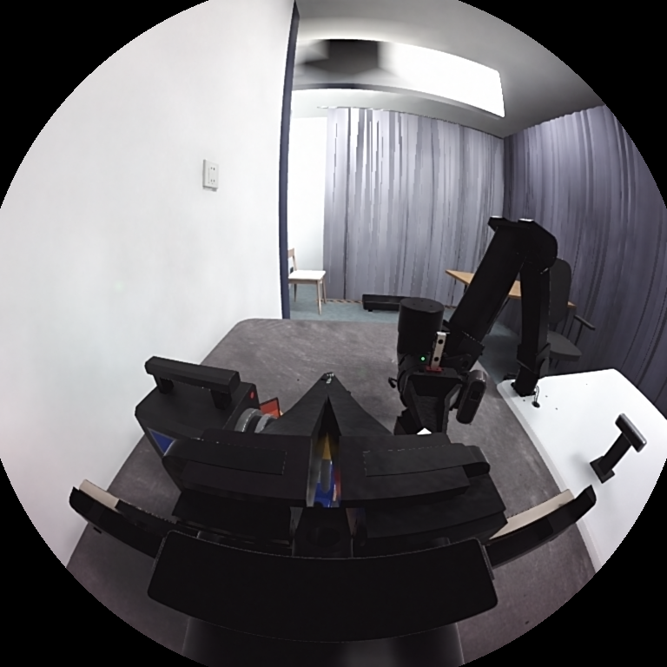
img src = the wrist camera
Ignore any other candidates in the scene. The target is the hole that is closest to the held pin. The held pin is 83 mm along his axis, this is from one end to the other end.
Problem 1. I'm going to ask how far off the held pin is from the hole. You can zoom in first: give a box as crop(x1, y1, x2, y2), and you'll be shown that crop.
crop(270, 430, 370, 530)
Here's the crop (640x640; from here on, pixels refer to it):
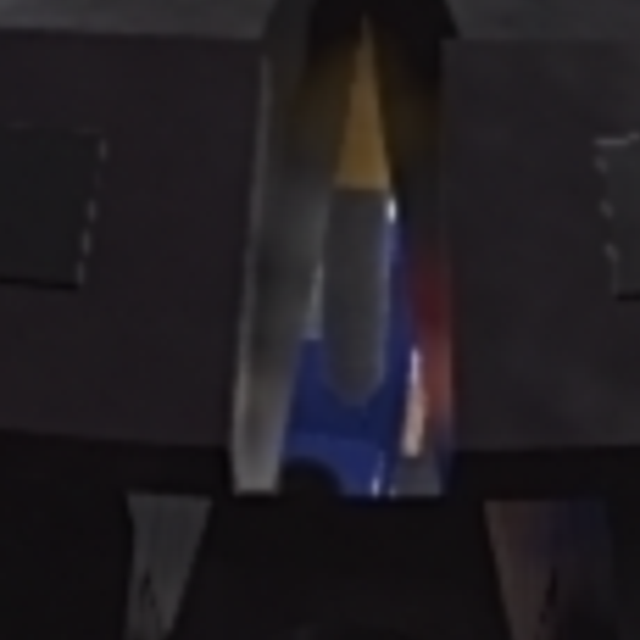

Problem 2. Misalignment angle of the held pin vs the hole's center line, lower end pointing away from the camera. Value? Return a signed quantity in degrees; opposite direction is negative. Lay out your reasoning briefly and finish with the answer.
Lower end at (352, 391)
50 mm back along its center line: (356, 134)
If it were straight, that would be at (352, 142)
The difference has a component of 7.5 px further from the camera
At about 8.61 px/mm, that's 7.5 / 8.61 = 0.9 mm
Its tail end leans asin(0.9 / 50) = 1° that way, so its lower end points nearer to the camera
Answer: -1

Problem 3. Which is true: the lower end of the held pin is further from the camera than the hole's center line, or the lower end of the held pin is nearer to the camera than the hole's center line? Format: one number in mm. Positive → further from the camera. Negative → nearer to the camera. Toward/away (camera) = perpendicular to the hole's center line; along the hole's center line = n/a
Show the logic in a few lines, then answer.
Lower end at (352, 391), hole at (302, 491)
Gap along the axis ≈ 11.6 mm
Pushed straight in, it lands at (352, 433)
Its miss has a component of 56.9 px further from the camera
Scale that way ≈ 7.22 px/mm
Offset = 56.9 / 7.22 = 7.9 mm
Answer: 7.9
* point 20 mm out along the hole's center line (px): (298, 419)
